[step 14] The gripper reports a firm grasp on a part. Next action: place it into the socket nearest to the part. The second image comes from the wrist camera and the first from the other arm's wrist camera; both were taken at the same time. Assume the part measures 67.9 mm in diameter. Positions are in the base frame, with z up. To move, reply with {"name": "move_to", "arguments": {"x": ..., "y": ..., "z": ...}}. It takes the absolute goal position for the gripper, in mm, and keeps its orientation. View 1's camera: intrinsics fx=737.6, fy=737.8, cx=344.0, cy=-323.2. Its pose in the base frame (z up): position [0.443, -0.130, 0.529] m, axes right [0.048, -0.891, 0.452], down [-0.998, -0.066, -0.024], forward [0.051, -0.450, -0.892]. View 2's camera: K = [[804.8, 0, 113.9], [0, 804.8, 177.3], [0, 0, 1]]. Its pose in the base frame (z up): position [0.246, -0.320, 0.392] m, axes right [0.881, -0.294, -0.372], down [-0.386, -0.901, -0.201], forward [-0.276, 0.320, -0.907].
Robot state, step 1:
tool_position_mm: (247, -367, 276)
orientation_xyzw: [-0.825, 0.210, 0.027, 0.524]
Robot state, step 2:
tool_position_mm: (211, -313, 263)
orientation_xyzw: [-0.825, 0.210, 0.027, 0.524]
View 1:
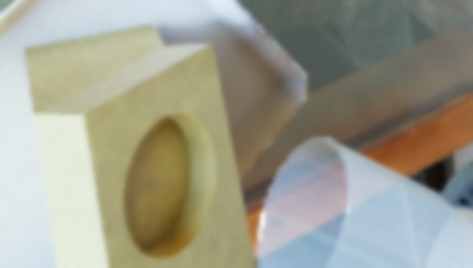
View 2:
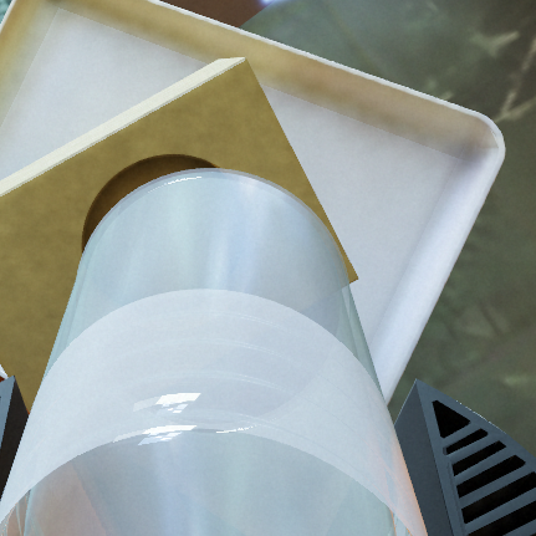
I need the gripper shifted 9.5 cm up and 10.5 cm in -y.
{"name": "move_to", "arguments": {"x": 211, "y": -418, "z": 358}}
